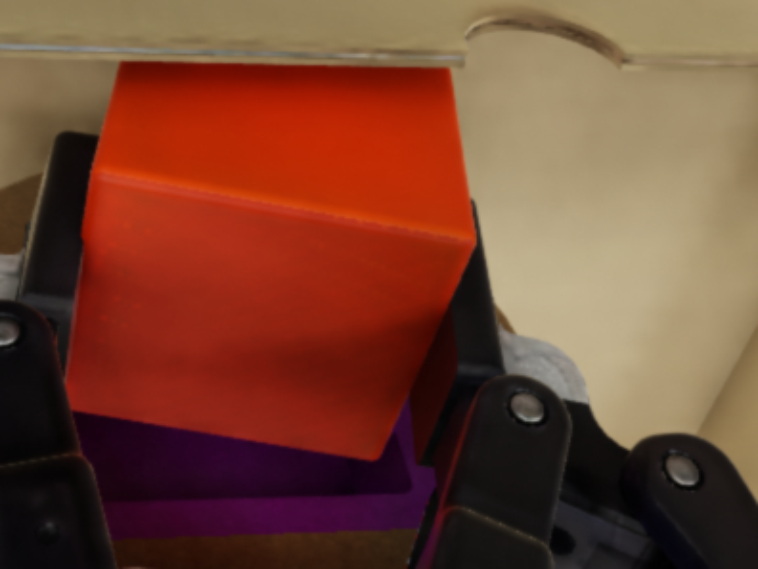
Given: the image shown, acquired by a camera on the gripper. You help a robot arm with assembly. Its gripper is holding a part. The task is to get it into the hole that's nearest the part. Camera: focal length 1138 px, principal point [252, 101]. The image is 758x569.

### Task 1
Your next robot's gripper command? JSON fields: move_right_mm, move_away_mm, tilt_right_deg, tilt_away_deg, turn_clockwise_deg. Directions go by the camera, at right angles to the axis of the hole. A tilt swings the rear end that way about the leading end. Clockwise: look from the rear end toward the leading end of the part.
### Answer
{"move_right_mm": 0.4, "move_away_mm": -5.4, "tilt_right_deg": -1, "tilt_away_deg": 3, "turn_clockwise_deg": -12}
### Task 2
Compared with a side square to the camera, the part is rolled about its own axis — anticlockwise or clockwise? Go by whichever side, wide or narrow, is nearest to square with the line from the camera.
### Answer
Anticlockwise
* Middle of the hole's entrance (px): [222, 358]
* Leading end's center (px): [230, 313]
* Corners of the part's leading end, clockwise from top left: [106, 186], [369, 234], [379, 467], [52, 412]
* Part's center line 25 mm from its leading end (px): [258, 209]
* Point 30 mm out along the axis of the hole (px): [252, 227]
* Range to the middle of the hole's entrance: 20.1 cm
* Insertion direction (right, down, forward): [-0.18, 0.81, 0.55]
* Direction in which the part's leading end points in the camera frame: [-0.19, 0.78, 0.60]
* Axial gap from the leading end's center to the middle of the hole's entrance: 5.5 mm
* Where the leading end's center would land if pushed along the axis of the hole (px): [225, 335]
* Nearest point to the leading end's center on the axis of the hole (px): [227, 336]
